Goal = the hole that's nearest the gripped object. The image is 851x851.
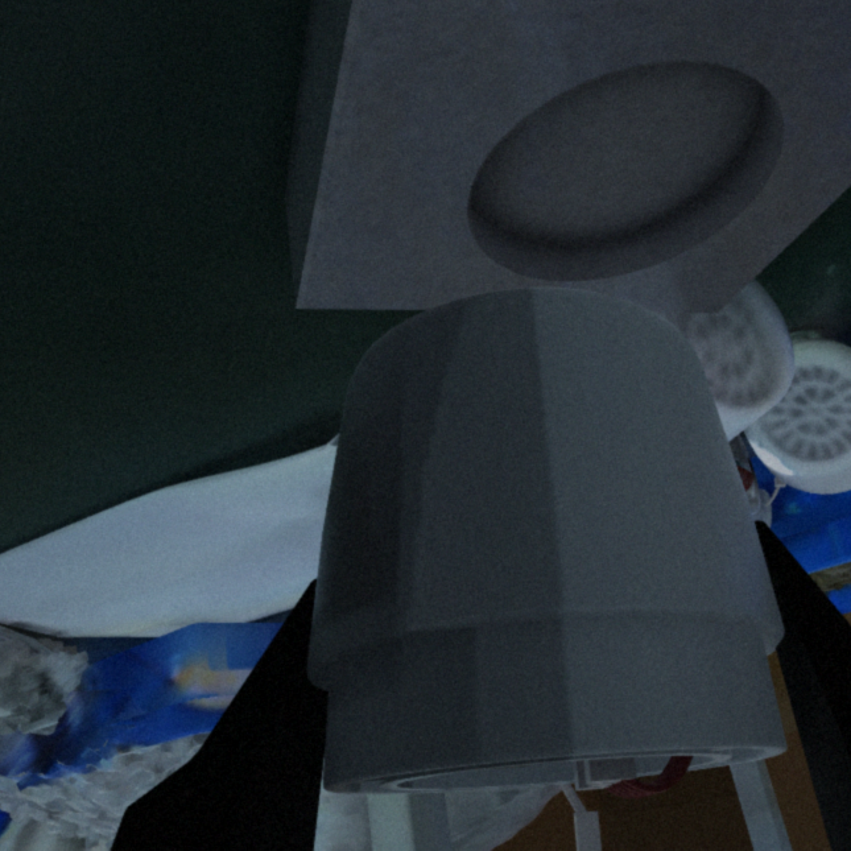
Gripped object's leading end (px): (524, 380)
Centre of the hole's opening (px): (625, 191)
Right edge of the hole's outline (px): (783, 142)
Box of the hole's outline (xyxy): [467, 61, 783, 281]
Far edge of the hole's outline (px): (636, 271)
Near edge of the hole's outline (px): (608, 73)
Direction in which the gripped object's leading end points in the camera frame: [-0.07, -0.85, 0.51]
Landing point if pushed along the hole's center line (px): (481, 196)
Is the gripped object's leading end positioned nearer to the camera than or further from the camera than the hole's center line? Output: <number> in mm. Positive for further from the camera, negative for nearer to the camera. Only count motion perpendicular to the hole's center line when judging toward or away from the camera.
-11.2
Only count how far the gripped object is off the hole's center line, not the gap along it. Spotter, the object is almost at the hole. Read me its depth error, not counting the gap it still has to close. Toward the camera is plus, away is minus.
+11.2 mm
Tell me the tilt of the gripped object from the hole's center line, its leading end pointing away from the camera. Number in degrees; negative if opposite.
8
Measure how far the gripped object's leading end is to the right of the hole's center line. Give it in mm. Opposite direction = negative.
-25.5
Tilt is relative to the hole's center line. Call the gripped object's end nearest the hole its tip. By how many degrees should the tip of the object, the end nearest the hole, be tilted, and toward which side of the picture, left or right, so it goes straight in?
6° to the left
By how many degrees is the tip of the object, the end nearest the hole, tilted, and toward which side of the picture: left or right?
6° to the right
